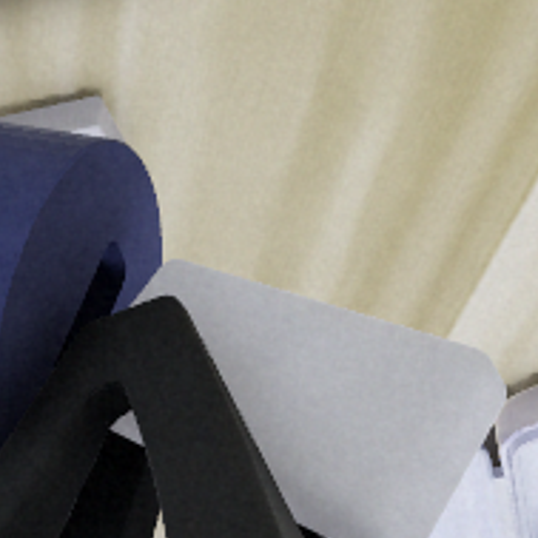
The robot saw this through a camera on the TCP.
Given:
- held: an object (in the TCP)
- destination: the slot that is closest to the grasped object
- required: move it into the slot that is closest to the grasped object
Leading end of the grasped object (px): x=129, y=334
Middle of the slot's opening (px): x=88, y=327
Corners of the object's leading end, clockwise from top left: x=165, y=250, x=193, y=288, x=91, y=423, x=59, y=386
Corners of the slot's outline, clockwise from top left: x=113, y=232, x=129, y=270, x=62, y=426, x=42, y=391
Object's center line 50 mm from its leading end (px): x=433, y=454
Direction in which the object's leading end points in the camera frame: [-0.66, -0.06, 0.75]
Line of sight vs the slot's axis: 66°
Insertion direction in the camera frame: [-0.92, -0.11, 0.37]
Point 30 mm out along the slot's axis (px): x=298, y=373
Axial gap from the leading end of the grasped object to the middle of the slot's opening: 6 mm
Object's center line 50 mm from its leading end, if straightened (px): x=509, y=417
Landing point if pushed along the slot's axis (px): x=87, y=325
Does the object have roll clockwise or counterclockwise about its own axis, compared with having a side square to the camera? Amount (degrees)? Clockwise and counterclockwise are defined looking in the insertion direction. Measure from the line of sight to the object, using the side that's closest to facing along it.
Clockwise, 23°
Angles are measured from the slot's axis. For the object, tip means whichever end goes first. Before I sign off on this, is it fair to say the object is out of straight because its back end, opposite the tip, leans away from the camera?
No
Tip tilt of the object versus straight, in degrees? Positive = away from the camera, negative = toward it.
+26°
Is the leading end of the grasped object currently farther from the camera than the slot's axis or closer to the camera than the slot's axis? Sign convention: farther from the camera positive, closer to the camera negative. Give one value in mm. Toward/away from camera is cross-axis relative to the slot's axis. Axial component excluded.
0
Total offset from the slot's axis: 0 mm
